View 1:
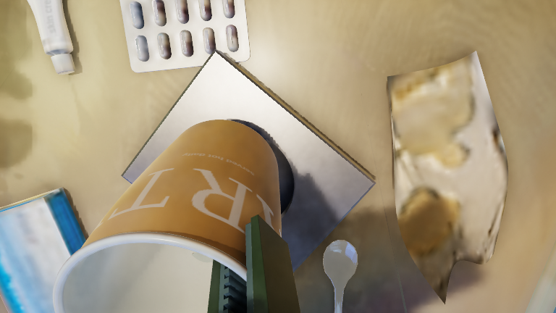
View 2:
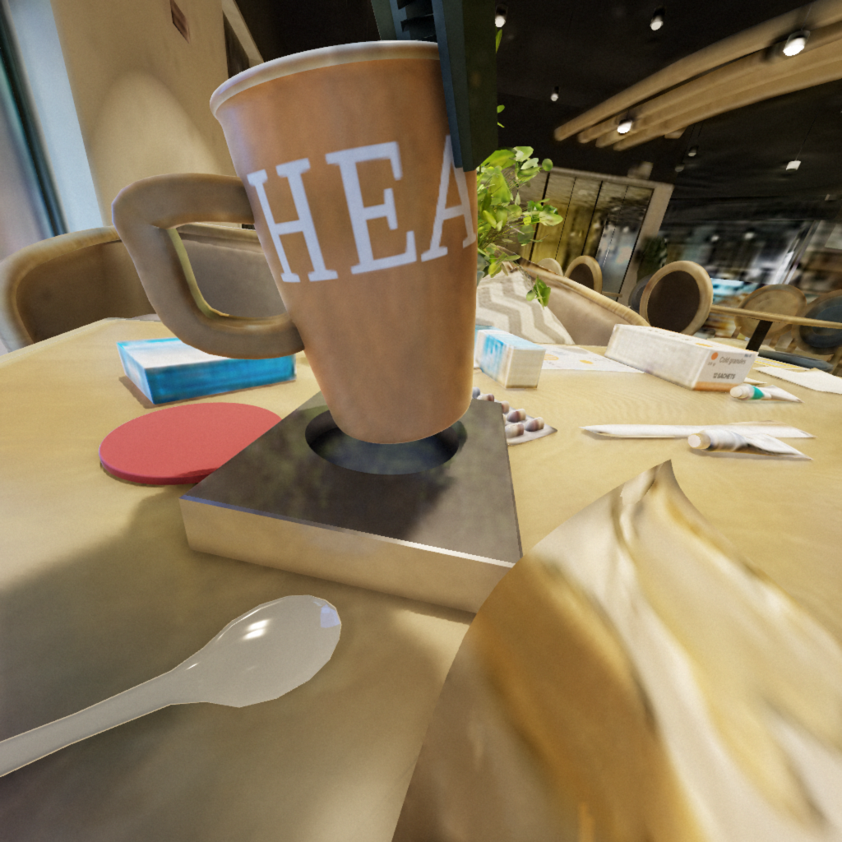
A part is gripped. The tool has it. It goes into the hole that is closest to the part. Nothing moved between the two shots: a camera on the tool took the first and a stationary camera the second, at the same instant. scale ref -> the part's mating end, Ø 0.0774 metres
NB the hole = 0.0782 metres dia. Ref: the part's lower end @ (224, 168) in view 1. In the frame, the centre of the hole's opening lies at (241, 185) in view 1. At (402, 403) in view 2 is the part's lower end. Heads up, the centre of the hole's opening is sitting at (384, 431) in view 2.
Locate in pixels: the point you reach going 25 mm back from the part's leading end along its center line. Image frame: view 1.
(217, 187)
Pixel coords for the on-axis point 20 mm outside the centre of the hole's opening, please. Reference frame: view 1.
(236, 192)
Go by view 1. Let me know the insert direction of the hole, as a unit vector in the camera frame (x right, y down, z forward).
[0.07, -0.19, 0.98]
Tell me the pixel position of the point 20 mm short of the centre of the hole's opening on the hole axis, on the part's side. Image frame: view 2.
(387, 395)
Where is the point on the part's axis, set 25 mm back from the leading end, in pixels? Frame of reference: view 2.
(395, 362)
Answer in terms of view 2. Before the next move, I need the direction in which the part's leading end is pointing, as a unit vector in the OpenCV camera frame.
[0.13, 0.83, 0.55]
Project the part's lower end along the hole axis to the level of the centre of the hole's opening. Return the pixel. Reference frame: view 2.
(401, 420)
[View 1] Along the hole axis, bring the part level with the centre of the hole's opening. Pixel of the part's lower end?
(227, 165)
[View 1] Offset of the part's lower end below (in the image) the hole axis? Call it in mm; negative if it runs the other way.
-14.9
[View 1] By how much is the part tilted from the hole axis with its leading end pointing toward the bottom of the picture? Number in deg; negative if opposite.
-16
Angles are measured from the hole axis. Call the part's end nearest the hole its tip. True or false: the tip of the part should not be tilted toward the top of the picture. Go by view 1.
True
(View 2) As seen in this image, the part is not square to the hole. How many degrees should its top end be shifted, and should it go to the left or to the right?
14 degrees, to the right
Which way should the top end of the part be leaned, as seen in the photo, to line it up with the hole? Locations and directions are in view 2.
Right
